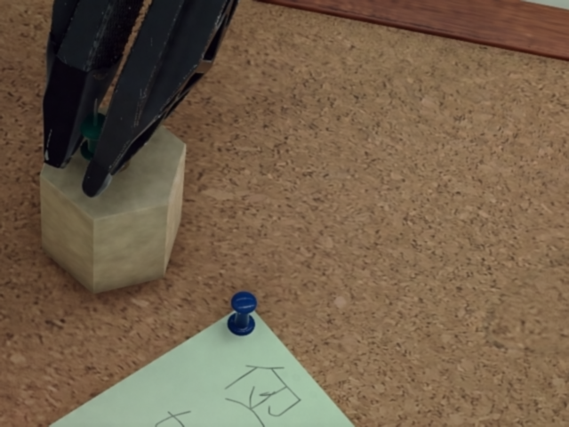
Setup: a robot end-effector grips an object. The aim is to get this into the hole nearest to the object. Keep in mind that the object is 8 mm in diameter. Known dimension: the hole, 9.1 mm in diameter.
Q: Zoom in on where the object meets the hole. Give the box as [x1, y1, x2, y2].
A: [0, 50, 170, 220]
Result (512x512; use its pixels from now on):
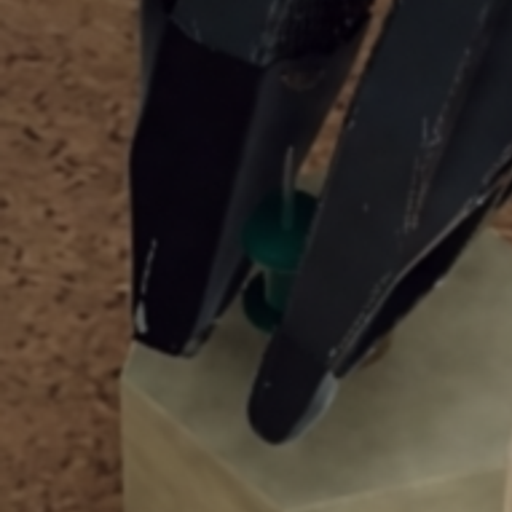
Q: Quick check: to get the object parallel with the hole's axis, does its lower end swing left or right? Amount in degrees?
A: right, 1°
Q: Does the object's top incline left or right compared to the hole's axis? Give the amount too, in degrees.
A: right, 1°
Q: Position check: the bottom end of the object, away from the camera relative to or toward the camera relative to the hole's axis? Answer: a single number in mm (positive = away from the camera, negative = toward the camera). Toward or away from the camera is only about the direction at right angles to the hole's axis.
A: -3.8
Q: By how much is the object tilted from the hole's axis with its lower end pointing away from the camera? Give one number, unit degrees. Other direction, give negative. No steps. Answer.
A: 2
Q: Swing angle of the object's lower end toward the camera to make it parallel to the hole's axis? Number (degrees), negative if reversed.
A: 2
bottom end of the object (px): [282, 308]
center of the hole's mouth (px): [342, 328]
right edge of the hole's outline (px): [395, 329]
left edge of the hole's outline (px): [289, 327]
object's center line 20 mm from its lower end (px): [289, 175]
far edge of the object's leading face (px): [283, 274]
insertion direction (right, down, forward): [-0.08, 0.55, 0.83]
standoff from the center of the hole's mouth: 8.2 mm
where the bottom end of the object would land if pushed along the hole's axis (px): [282, 363]
